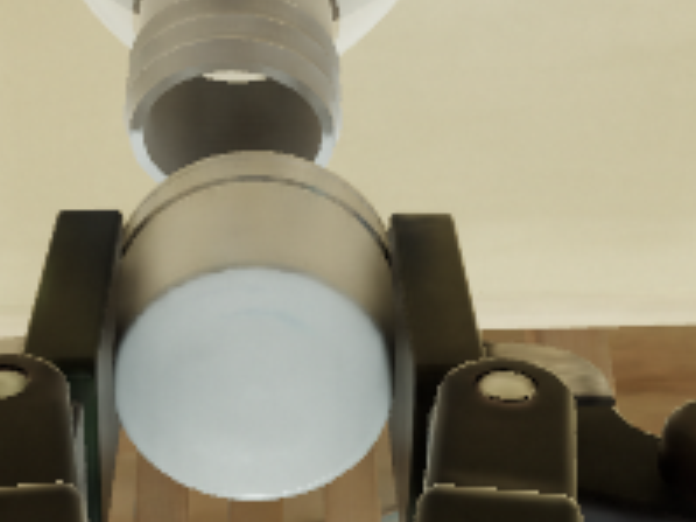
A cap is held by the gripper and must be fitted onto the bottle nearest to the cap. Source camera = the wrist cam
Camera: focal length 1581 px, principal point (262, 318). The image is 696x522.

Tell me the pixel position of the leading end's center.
(255, 279)
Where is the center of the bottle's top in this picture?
(232, 138)
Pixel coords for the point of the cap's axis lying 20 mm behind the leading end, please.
(253, 373)
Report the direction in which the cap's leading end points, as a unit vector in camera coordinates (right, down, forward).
[0.01, -0.51, 0.86]
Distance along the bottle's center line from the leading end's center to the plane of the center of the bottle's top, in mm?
20 mm
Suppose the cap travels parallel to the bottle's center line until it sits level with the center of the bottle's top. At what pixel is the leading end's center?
(257, 156)
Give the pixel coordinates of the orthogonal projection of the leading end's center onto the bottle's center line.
(228, 261)
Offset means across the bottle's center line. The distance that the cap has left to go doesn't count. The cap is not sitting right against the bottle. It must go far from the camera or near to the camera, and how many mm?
Near to the camera, by 3 mm.
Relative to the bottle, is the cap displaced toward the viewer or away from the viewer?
Away from the viewer
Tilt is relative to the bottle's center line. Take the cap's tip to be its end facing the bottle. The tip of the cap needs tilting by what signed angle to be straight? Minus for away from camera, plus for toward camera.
+21°
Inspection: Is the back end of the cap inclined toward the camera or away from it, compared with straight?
The back end is inclined 21° toward the camera.
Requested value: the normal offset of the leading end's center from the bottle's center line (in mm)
4 mm
